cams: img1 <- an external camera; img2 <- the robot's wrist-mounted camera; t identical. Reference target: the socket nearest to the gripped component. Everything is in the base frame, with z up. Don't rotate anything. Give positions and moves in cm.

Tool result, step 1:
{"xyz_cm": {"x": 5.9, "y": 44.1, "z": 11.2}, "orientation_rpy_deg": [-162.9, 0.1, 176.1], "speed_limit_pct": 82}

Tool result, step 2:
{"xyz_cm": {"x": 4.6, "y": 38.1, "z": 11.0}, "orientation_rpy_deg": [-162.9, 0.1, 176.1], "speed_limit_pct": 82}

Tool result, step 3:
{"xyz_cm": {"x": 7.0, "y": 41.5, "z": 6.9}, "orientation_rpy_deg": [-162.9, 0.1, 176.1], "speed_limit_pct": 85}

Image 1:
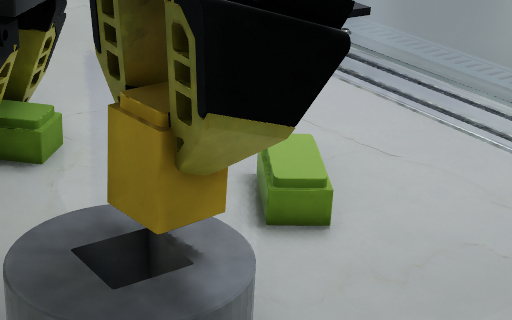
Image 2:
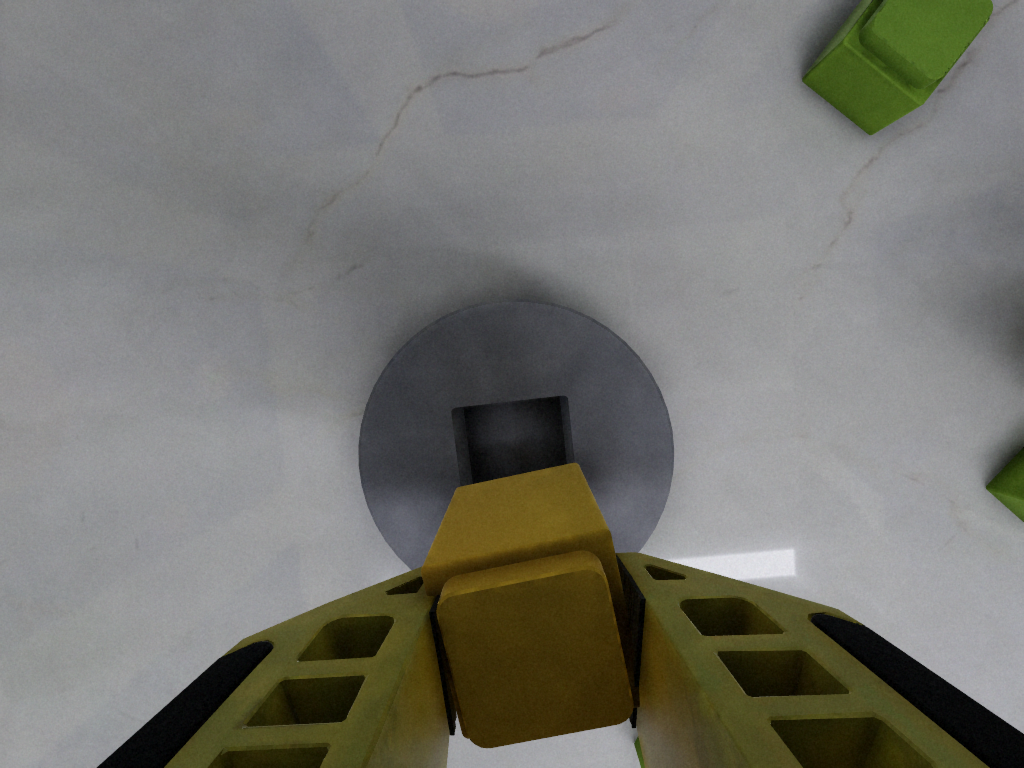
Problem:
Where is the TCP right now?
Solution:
{"x": 7.0, "y": 41.5, "z": 6.9}
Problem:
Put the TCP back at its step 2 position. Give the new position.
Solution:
{"x": 4.6, "y": 38.1, "z": 11.0}
